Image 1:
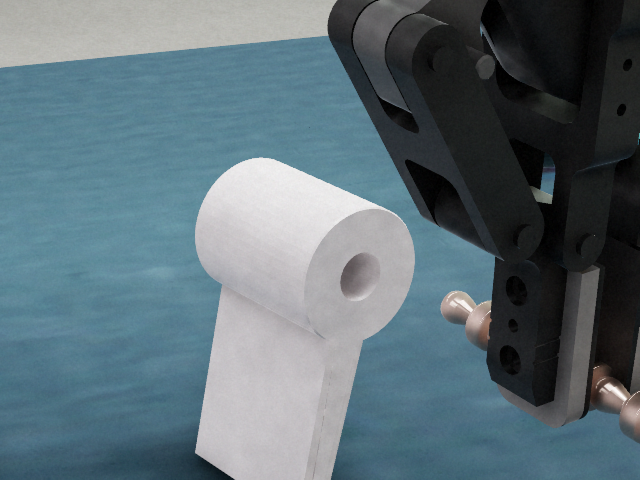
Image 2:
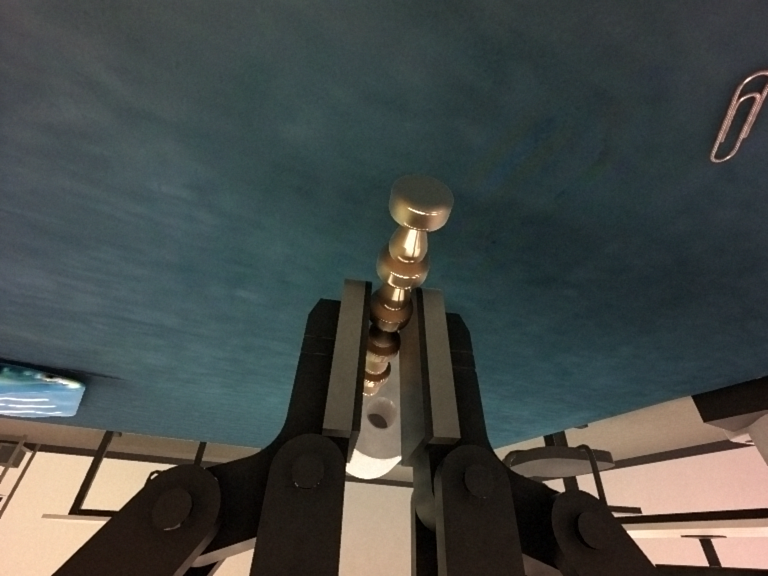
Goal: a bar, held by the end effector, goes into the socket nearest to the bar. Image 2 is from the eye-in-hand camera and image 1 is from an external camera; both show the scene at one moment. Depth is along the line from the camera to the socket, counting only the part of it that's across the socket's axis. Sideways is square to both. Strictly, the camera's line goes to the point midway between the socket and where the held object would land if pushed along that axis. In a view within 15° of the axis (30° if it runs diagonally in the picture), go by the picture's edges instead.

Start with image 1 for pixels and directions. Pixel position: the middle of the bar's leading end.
[449, 302]
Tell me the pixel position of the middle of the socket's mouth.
[360, 276]
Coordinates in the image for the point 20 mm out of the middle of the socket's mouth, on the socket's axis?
[415, 303]
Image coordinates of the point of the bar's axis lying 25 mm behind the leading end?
[523, 346]
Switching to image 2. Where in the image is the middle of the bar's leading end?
[367, 387]
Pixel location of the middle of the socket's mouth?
[381, 412]
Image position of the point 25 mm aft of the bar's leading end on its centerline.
[378, 351]
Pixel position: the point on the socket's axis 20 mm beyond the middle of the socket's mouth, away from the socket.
[390, 395]
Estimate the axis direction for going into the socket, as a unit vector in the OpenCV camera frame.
[-0.16, 0.57, 0.80]
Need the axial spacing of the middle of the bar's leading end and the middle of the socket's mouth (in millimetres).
22.2 mm
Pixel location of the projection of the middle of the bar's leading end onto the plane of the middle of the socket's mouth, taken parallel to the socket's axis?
[360, 407]
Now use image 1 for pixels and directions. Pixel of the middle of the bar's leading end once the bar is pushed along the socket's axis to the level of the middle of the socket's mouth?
[387, 273]
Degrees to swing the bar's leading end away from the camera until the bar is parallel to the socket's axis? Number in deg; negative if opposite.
2
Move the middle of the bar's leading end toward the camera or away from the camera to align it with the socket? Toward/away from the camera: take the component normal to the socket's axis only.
Toward
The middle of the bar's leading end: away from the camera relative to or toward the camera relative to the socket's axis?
Away
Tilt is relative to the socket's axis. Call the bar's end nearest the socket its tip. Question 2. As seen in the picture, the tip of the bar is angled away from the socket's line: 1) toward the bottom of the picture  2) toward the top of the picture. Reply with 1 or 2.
2
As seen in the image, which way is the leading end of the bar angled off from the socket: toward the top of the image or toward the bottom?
top
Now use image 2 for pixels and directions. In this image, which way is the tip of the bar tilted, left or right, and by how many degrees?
Right, 2 degrees
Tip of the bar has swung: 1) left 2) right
2
